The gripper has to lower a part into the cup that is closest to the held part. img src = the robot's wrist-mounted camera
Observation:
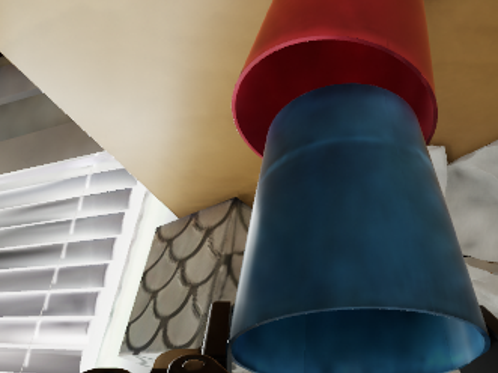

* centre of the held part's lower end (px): (341, 141)
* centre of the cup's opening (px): (330, 123)
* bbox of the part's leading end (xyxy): [266, 81, 419, 187]
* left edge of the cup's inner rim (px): (235, 112)
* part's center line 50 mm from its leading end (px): (347, 258)
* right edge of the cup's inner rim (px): (430, 134)
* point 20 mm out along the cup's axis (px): (324, 165)
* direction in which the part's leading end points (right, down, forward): [0.02, -0.90, 0.44]
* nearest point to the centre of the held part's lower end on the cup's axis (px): (328, 135)
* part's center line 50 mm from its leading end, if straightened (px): (325, 258)
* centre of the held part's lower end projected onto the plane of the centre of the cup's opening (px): (343, 128)

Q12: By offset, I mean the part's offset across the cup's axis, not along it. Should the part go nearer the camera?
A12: Yes

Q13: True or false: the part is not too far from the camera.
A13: False

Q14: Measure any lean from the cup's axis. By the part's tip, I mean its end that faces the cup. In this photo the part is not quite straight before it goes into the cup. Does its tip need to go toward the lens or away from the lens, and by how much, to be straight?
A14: Toward the lens, 2°

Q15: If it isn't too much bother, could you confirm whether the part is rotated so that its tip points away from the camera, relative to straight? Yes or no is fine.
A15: Yes

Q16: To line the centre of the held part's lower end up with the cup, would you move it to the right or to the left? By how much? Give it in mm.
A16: left, 4.9 mm

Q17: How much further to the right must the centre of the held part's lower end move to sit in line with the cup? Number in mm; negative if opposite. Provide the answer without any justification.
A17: -4.9
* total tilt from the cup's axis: 9 degrees
